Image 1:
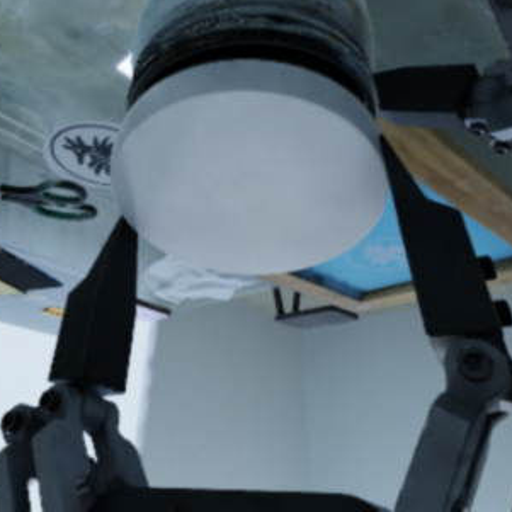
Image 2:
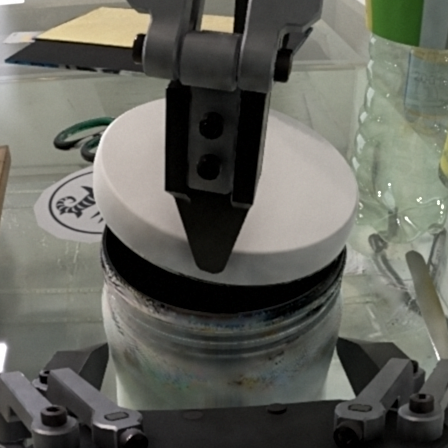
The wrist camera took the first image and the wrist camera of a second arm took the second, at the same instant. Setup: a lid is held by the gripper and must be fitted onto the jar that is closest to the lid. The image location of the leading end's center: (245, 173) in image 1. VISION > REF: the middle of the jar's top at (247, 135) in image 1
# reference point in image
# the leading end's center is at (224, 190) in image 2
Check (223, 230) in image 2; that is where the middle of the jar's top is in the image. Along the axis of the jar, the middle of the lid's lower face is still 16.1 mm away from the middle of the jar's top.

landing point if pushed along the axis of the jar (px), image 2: (224, 230)
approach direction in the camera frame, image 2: [0.00, 0.88, 0.47]
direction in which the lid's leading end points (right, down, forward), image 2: [-0.17, 0.82, 0.55]
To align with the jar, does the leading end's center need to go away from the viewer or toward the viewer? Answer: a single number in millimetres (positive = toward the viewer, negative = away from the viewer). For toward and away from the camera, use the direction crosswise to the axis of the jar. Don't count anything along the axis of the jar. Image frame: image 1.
-0.1
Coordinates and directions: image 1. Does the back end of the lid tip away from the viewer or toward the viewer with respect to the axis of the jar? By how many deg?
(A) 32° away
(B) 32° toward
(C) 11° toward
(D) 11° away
C
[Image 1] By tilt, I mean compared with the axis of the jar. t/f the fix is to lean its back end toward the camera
false
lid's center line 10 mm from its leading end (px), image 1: (243, 196)
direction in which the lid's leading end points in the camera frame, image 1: [0.12, -0.73, 0.68]
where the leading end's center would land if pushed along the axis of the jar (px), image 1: (245, 135)
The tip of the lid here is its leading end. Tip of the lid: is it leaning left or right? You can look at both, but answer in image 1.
Right.
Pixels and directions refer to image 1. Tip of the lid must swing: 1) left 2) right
1
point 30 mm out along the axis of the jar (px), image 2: (223, 155)
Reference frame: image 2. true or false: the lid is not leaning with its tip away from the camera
false
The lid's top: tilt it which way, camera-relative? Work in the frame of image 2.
Away from the camera.
